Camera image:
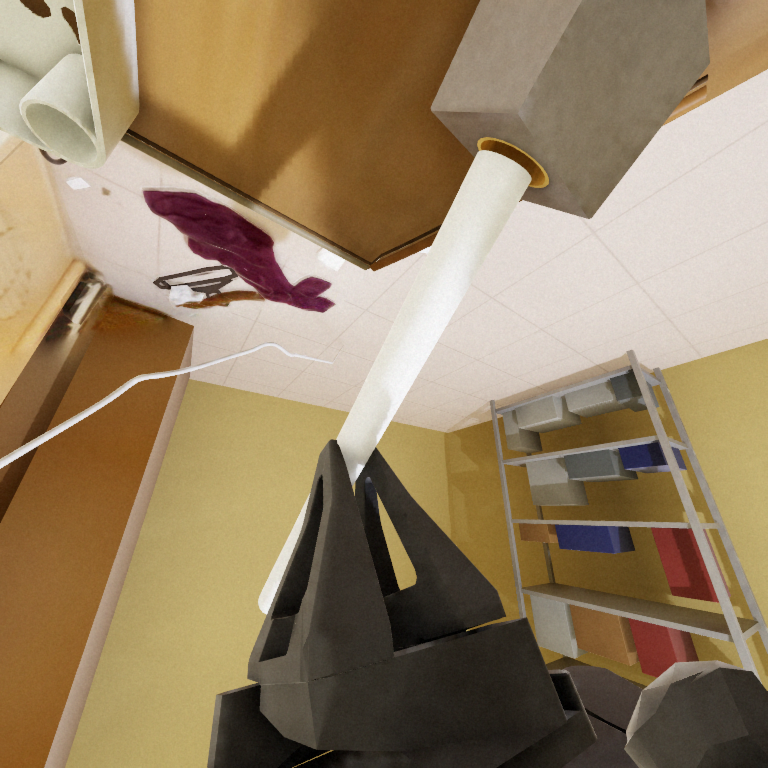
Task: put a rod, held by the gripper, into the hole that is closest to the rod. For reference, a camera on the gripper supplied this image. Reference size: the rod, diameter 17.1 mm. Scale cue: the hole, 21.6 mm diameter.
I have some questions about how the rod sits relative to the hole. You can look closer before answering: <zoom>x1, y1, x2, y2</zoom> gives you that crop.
<zoom>350, 90, 610, 350</zoom>
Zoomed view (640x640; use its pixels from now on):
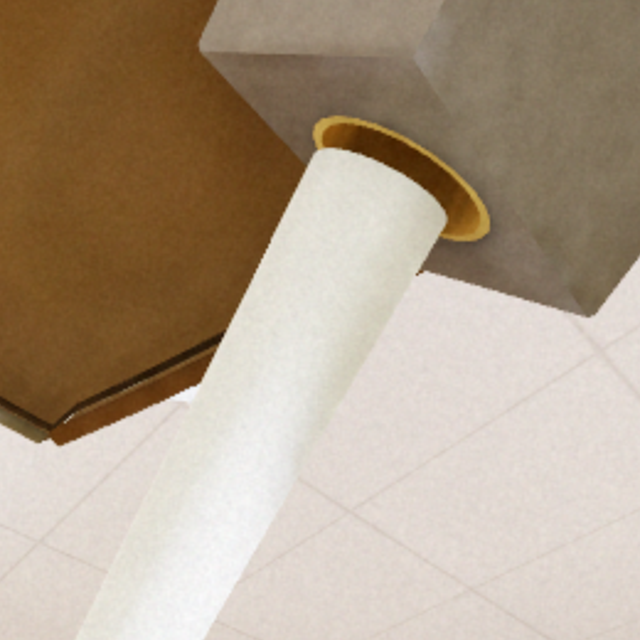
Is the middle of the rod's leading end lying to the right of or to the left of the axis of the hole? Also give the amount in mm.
1.6 mm left
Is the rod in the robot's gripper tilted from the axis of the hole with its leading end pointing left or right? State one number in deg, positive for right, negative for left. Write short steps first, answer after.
Leading end at (379, 190)
50 mm back along its center line: (173, 572)
If it were straight, that would be at (156, 564)
The difference has a component of 19.4 px right
At about 6.87 px/mm, that's 19.4 / 6.87 = 2.8 mm
Its rear end leans asin(2.8 / 50) = 3° that way, so its leading end points left
Answer: -3
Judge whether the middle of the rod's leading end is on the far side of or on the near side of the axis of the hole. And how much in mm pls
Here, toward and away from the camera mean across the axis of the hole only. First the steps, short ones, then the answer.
Leading end at (379, 190), hole at (399, 182)
Gap along the axis ≈ 2.7 mm
Pushed straight in, it lands at (394, 165)
Its miss has a component of 12.0 px to the near side
Scale that way ≈ 3.2 px/mm
Offset = 12.0 / 3.2 = 3.8 mm
Answer: 3.8 mm to the near side
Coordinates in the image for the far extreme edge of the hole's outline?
(383, 208)
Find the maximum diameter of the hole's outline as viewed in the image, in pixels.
184
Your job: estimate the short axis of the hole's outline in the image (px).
67
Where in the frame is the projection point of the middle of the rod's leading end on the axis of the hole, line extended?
(384, 206)
